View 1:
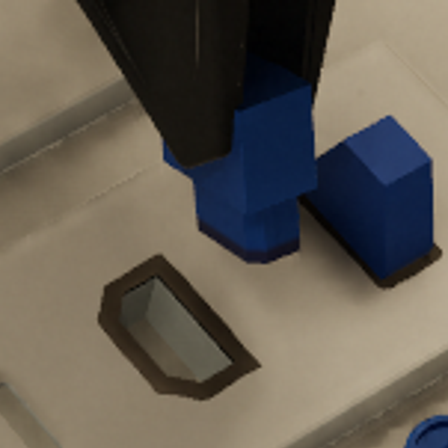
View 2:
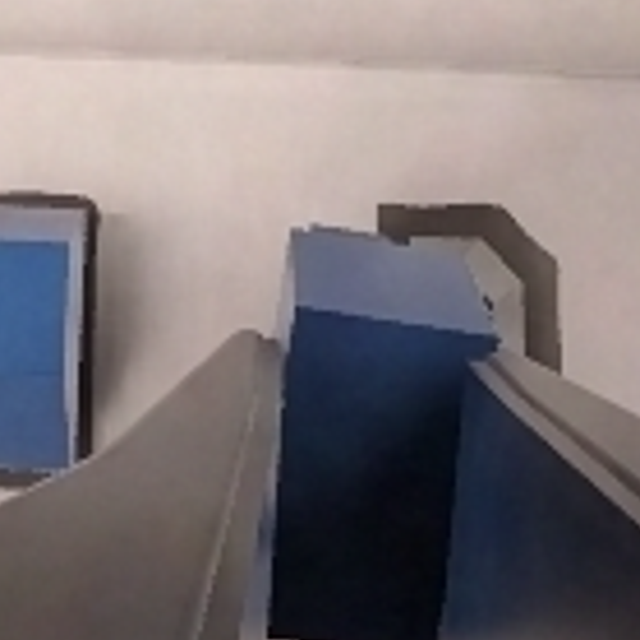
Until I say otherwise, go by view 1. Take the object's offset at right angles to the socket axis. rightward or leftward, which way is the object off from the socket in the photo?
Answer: rightward
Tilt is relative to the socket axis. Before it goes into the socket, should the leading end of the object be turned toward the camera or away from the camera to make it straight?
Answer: away
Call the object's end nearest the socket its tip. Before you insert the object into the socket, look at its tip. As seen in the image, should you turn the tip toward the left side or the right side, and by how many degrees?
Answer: The left side, 19 degrees
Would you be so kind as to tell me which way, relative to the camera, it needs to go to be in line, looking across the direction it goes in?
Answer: Toward the camera
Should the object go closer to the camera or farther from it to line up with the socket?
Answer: Closer
